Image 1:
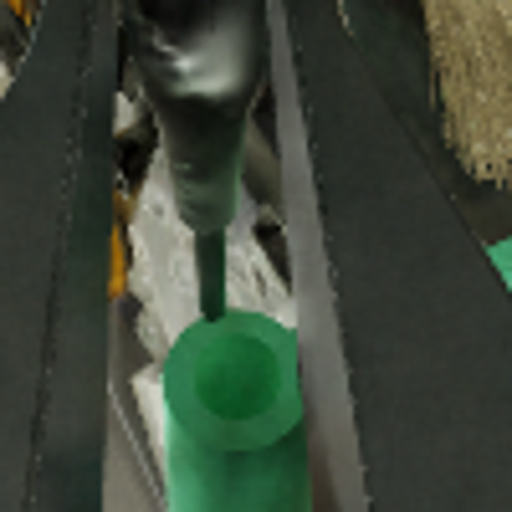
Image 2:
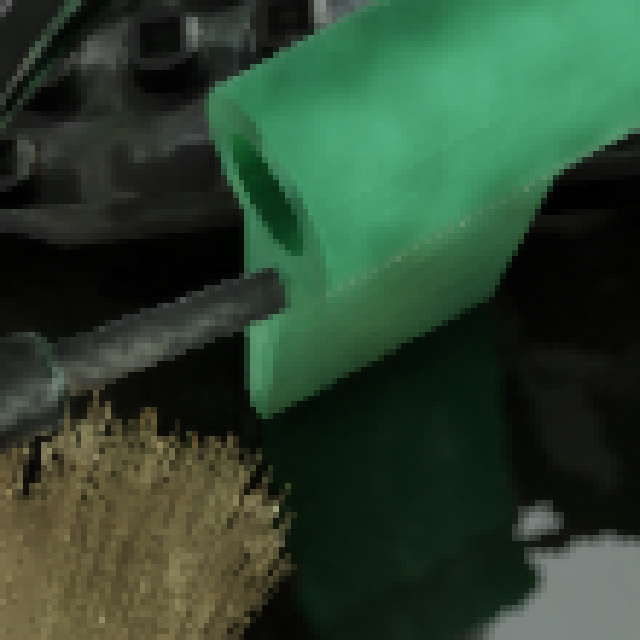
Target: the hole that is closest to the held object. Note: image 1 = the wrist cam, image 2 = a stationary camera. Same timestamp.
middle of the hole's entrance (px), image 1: [236, 375]
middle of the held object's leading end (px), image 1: [213, 307]
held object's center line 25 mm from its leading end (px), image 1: [206, 194]
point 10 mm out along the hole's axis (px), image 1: [235, 322]
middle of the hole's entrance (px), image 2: [265, 195]
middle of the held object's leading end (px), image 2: [278, 288]
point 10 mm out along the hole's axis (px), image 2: [172, 246]
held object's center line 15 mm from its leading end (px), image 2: [126, 346]
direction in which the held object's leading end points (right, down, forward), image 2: [0.93, -0.36, 0.01]
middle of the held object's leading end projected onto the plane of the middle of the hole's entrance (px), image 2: [314, 268]
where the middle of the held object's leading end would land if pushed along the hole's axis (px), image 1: [213, 327]
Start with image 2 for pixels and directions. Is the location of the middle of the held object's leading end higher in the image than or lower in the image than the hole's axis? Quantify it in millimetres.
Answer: lower, 8.2 mm
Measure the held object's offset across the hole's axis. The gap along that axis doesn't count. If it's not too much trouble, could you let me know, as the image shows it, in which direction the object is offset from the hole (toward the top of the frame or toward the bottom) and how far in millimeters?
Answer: Toward the bottom of the frame, 8.2 mm
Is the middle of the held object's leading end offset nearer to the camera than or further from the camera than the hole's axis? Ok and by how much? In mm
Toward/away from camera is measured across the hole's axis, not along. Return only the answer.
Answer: nearer, 2.6 mm
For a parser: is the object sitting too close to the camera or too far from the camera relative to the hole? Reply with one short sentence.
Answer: It is too close to the camera.
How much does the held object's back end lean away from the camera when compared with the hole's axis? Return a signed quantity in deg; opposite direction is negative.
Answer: -1
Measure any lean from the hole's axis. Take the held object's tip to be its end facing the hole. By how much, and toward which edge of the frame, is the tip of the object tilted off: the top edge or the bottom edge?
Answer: 8° toward the bottom edge
